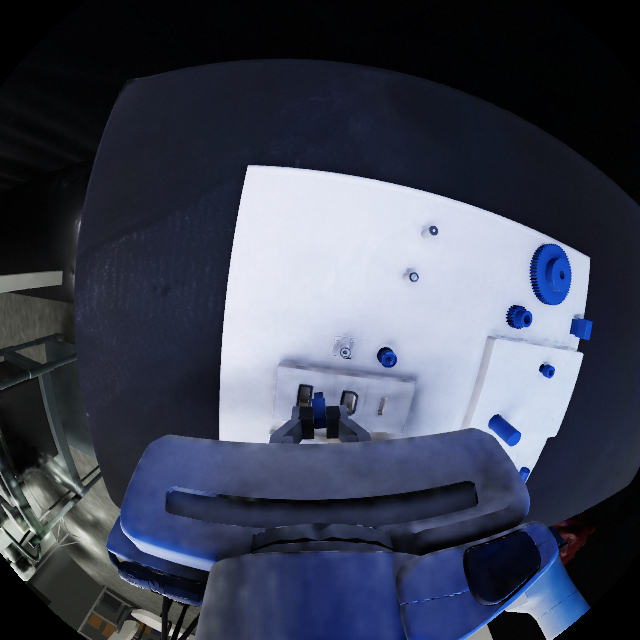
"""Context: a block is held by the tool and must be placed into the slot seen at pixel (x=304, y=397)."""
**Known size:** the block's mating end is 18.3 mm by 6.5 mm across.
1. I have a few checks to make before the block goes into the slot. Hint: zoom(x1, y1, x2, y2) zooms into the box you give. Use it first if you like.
zoom(270, 360, 370, 460)
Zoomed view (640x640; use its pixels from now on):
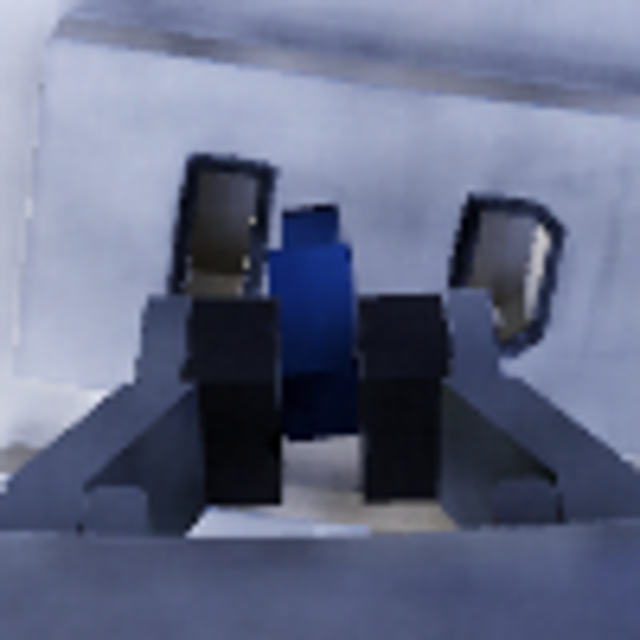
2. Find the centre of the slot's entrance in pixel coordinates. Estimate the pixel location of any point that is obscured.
[220, 241]
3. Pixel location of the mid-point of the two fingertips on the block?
[319, 334]
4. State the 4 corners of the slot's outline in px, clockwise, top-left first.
[200, 168], [260, 177], [240, 311], [181, 303]
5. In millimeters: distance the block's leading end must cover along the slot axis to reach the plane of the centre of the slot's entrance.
13 mm
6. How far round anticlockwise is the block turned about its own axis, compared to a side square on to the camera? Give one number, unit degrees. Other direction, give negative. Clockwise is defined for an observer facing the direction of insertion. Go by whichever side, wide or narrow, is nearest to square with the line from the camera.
8
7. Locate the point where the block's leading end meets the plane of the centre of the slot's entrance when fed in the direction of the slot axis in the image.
[321, 223]
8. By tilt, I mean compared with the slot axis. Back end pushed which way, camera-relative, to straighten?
Toward the camera.
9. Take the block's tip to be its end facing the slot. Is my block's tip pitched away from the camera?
No.
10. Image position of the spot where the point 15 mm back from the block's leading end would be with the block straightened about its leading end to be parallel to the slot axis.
[319, 325]
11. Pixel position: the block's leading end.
[320, 268]
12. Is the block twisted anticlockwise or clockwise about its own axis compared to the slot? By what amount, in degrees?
16 deg anticlockwise
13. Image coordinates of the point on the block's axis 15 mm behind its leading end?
[320, 343]
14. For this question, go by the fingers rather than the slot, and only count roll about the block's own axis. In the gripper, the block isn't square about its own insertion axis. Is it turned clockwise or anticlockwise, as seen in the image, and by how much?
anticlockwise, 7°
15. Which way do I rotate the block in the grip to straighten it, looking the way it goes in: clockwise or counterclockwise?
clockwise
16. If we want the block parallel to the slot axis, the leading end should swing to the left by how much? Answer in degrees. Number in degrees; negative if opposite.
-1
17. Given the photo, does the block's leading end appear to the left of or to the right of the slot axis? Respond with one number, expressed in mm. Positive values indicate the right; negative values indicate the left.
13
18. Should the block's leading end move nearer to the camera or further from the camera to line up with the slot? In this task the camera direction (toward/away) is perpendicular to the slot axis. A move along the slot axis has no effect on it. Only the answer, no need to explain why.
further
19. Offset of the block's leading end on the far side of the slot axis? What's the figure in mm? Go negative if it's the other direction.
-4
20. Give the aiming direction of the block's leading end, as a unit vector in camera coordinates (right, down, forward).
[0.00, -0.30, 0.95]
